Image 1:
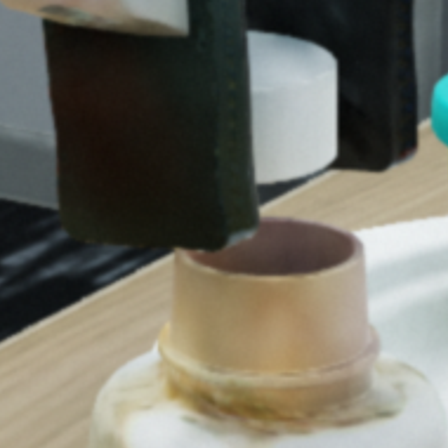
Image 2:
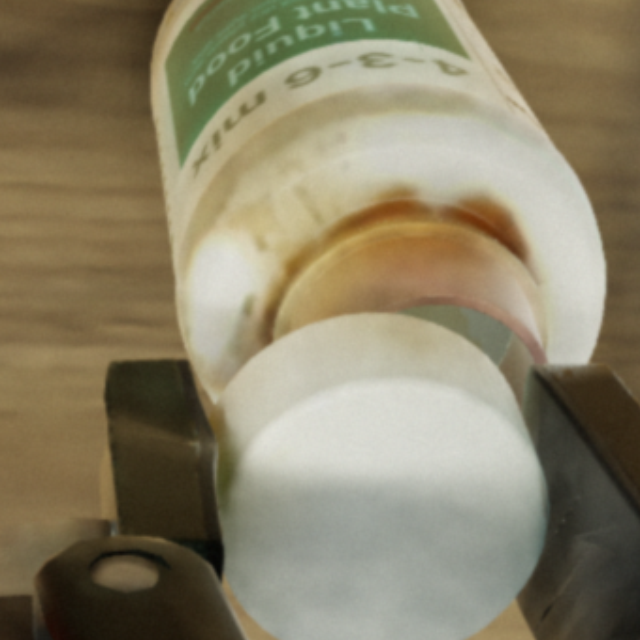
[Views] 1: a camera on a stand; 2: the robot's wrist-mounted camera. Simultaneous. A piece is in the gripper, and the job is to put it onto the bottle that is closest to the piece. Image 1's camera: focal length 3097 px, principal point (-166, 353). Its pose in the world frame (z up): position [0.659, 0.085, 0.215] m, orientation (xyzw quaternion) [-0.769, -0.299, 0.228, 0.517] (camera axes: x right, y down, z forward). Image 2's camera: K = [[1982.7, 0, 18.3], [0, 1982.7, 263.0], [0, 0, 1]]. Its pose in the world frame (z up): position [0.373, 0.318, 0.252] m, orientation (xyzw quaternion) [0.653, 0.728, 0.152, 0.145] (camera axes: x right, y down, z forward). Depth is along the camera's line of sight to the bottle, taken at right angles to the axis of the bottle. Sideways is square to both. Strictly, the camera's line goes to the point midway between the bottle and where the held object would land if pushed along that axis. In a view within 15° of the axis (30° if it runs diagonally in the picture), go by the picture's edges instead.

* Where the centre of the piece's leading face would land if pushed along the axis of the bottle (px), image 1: (215, 264)
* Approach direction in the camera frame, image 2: [0.01, -0.41, 0.91]
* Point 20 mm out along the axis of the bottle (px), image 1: (271, 81)
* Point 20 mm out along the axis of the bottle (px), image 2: (474, 521)
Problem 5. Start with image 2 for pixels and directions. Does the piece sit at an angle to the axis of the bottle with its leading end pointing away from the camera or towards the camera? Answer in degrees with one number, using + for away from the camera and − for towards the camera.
-1.0
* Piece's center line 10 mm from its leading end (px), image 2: (381, 519)
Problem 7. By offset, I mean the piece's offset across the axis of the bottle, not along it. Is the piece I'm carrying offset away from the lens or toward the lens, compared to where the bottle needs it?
It's offset toward the lens.
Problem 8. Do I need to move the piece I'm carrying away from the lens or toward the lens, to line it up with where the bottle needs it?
I need to move it away from the lens.
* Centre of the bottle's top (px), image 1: (269, 246)
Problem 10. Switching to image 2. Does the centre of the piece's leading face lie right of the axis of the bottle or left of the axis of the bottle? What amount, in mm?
7.1 mm left
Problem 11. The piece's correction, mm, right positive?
7.1 mm
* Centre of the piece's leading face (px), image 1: (215, 154)
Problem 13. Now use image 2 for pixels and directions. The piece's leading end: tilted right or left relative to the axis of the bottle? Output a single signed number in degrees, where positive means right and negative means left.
-1.1
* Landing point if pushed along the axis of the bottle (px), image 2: (339, 382)
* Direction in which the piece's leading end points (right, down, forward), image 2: [-0.01, -0.42, 0.91]
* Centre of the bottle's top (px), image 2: (430, 404)
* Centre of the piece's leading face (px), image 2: (360, 455)
